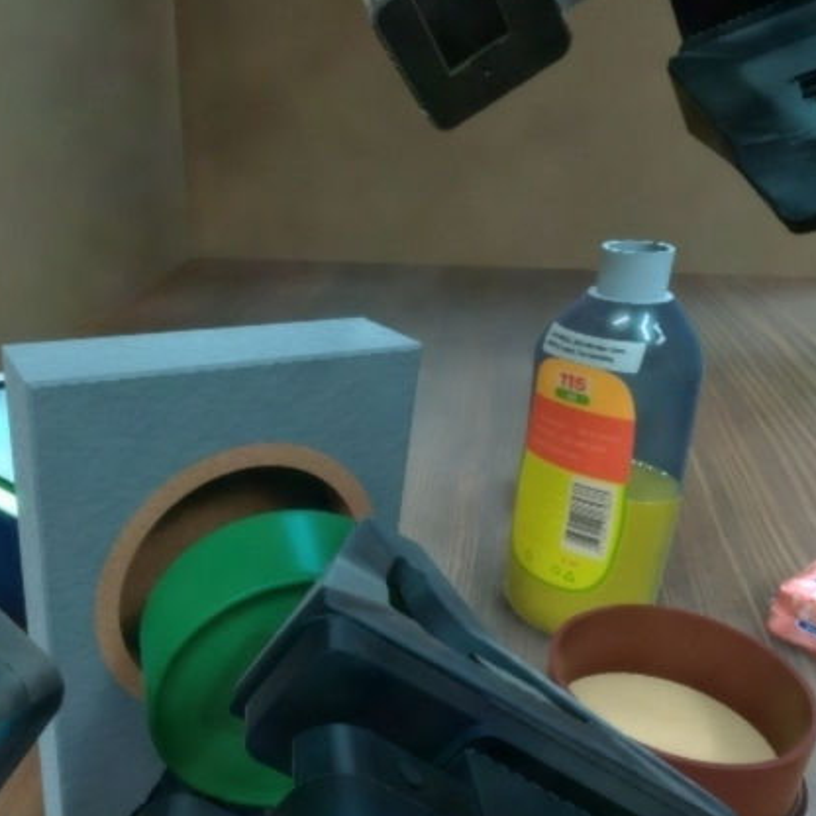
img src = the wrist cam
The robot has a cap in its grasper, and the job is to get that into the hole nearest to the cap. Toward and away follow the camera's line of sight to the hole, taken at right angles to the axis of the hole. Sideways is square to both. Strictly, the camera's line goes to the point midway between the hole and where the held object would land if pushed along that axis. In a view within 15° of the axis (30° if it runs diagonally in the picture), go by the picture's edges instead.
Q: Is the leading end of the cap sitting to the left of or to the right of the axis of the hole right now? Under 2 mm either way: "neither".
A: neither

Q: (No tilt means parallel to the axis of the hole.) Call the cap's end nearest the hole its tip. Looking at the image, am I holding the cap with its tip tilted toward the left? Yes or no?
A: No

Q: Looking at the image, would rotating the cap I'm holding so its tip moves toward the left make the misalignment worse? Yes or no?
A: No

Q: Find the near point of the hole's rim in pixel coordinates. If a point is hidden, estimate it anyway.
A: [176, 502]

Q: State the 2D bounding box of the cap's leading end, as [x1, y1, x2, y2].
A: [140, 509, 415, 731]

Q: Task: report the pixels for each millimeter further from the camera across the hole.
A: 2.9

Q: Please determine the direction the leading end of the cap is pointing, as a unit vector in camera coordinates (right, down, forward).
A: [-0.17, -0.48, 0.86]

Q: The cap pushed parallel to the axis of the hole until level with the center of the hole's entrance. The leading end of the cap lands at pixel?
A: [246, 587]
